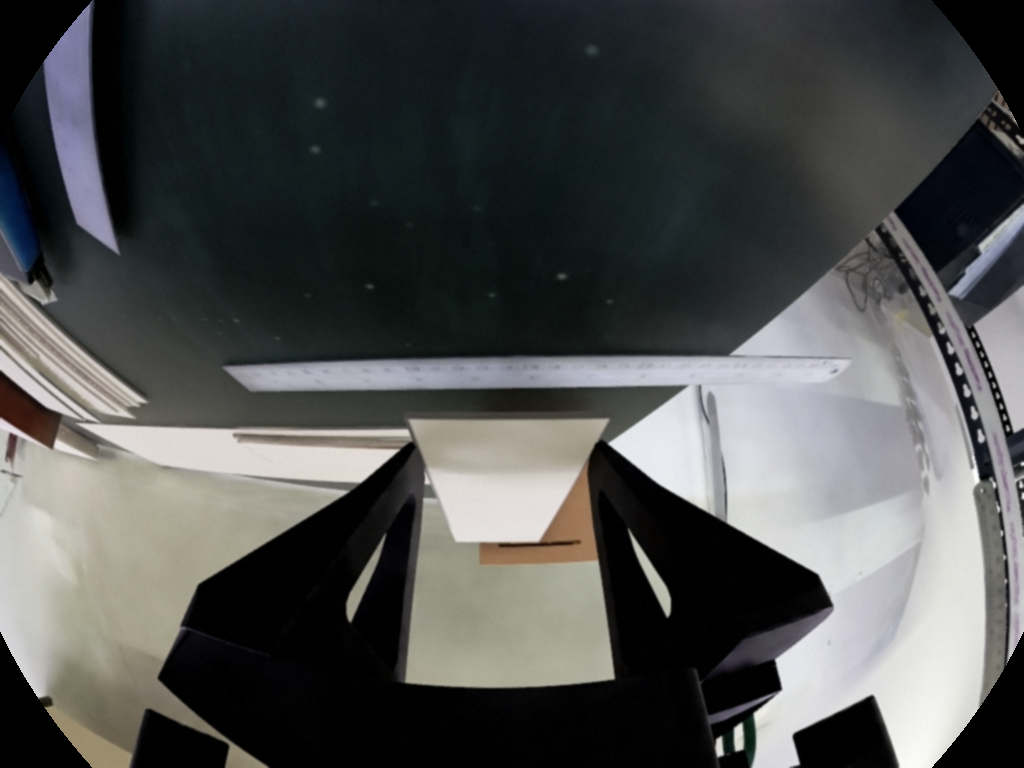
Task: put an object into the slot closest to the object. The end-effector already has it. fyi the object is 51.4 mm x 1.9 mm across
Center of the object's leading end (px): (497, 541)
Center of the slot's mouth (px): (540, 543)
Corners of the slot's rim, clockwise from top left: (498, 542), (580, 539), (580, 544), (498, 546)
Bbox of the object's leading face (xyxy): [456, 538, 539, 542]
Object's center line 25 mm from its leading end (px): (498, 532)
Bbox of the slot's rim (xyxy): [498, 539, 580, 546]
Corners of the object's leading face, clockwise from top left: (456, 539), (538, 538), (539, 541), (456, 542)
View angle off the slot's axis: 7°
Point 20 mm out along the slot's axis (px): (543, 542)
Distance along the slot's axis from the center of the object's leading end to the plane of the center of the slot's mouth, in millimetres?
Unclear when looking along the axis: roughly 1 to 27 mm. A side view would help.
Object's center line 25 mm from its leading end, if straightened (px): (497, 538)
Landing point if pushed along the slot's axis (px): (497, 541)
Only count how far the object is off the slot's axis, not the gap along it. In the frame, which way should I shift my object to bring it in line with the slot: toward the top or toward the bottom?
bottom
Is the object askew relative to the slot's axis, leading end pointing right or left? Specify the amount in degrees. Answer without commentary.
1° left
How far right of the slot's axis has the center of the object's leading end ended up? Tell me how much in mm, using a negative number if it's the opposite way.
-27
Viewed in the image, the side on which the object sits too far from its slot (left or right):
Left
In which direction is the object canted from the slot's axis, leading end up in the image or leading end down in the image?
Down
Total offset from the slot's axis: 27 mm
